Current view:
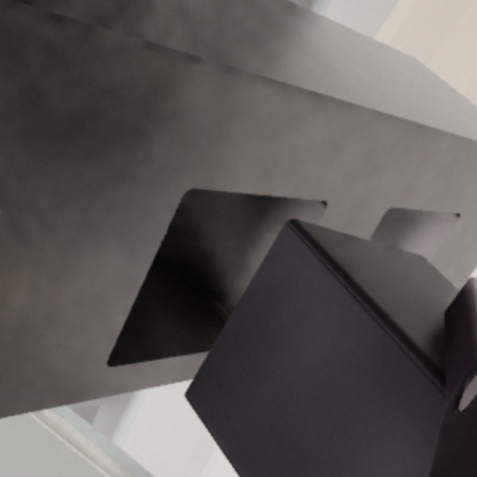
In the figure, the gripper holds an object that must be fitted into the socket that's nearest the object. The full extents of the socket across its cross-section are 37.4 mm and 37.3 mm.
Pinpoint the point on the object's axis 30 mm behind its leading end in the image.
[419, 447]
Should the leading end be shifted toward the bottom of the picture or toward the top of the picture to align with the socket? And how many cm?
Down, 0.55 cm
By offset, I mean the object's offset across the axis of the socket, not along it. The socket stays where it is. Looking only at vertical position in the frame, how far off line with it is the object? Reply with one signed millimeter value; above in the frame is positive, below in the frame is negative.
+5.5 mm
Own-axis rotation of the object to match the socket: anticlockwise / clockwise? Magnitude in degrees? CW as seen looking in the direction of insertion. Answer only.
Anticlockwise, 4.1°
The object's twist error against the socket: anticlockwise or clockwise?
The twist error is clockwise.
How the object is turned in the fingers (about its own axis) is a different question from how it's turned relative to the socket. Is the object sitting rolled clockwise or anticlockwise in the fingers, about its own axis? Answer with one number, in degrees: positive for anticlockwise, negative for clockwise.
1.5
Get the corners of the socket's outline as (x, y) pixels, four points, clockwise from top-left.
[186, 187], [330, 201], [249, 344], [103, 368]
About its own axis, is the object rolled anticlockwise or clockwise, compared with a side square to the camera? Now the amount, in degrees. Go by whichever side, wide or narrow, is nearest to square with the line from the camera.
Anticlockwise, 27.7°
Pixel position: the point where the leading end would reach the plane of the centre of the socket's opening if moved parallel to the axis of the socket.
[221, 235]
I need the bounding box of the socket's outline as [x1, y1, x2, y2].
[103, 187, 330, 368]
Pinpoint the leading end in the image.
[309, 320]
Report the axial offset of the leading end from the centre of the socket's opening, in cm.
2.30 cm
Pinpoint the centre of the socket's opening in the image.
[223, 280]
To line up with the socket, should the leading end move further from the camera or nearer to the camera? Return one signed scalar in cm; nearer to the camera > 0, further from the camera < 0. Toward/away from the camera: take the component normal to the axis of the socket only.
-1.05
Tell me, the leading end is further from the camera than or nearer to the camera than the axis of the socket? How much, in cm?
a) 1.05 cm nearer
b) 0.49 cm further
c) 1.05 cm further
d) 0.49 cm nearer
a
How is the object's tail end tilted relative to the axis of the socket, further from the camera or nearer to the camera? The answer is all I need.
Nearer
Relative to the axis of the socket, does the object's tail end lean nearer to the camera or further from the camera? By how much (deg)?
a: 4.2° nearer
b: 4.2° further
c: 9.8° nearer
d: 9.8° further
c
